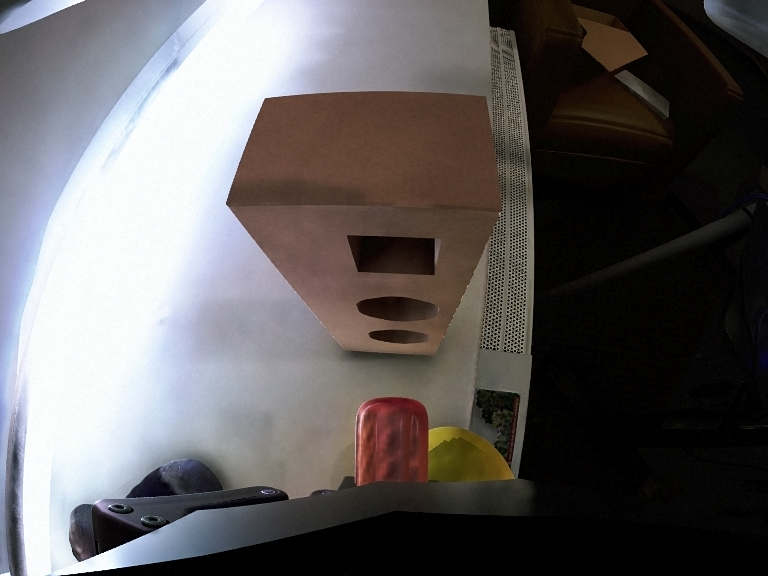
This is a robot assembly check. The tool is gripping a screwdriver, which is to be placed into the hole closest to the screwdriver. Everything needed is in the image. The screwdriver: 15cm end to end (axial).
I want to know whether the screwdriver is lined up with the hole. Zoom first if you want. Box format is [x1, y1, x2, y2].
[210, 230, 520, 540]
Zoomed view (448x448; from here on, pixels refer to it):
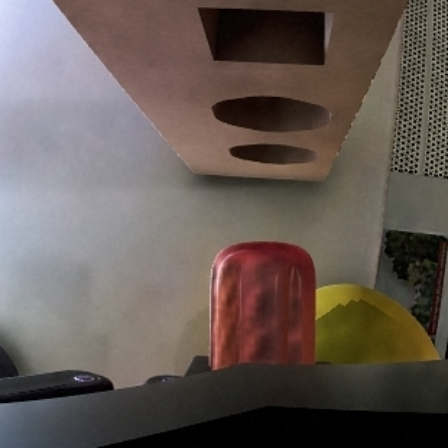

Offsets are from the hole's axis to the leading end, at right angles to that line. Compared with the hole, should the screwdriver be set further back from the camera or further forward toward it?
Further forward

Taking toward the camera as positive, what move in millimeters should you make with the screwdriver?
6.1 mm

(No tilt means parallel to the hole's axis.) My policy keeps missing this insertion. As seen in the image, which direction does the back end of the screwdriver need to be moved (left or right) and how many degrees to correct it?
Left, 3.4 degrees

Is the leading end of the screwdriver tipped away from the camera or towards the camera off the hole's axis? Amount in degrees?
away, 0.1°
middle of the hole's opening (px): [271, 116]
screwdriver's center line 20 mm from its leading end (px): [263, 313]
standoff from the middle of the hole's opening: 34.4 mm
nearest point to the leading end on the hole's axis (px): [263, 240]
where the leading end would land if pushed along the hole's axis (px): [271, 122]
